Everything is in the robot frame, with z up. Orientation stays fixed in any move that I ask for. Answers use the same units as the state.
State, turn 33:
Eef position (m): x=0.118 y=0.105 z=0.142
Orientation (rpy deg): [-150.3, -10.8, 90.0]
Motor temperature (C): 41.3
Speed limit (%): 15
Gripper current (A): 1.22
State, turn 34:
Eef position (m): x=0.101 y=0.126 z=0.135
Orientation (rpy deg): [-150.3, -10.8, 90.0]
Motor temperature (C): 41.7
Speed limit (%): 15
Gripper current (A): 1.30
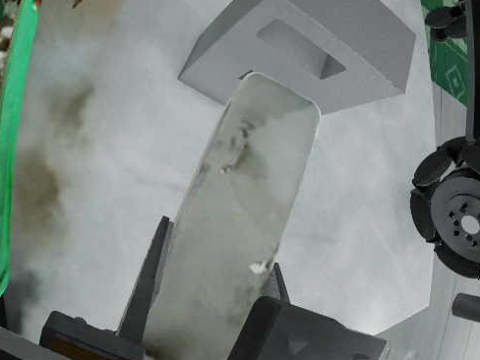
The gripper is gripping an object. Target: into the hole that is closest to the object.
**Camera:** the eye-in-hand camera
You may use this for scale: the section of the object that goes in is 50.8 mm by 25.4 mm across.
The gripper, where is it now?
x=0.101 y=0.126 z=0.135
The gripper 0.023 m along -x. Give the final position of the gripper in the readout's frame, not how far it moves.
x=0.078 y=0.126 z=0.135
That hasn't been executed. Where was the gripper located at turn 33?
x=0.118 y=0.105 z=0.142
